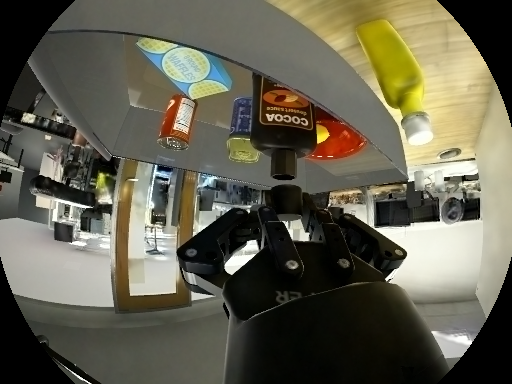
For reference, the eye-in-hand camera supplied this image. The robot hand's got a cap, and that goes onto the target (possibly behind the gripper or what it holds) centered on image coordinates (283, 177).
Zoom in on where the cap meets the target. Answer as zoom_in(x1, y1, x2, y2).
zoom_in(240, 140, 340, 240)
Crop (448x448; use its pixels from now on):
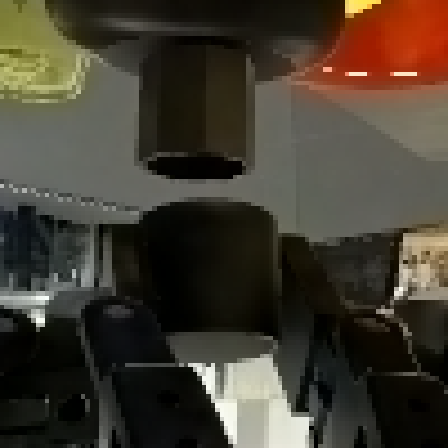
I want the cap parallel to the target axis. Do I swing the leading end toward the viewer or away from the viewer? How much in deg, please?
11° toward
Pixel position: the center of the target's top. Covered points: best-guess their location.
(196, 168)
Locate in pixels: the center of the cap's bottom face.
(206, 226)
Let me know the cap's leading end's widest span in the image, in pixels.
143
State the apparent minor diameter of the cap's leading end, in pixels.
55
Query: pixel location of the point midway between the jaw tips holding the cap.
(199, 271)
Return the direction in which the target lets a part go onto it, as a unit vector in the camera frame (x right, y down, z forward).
[0.06, -0.98, 0.18]
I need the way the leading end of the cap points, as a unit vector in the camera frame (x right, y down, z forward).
[0.06, -0.93, 0.36]
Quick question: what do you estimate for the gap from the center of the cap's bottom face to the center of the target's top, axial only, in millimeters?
11.8
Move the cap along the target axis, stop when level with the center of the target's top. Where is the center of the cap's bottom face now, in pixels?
(208, 171)
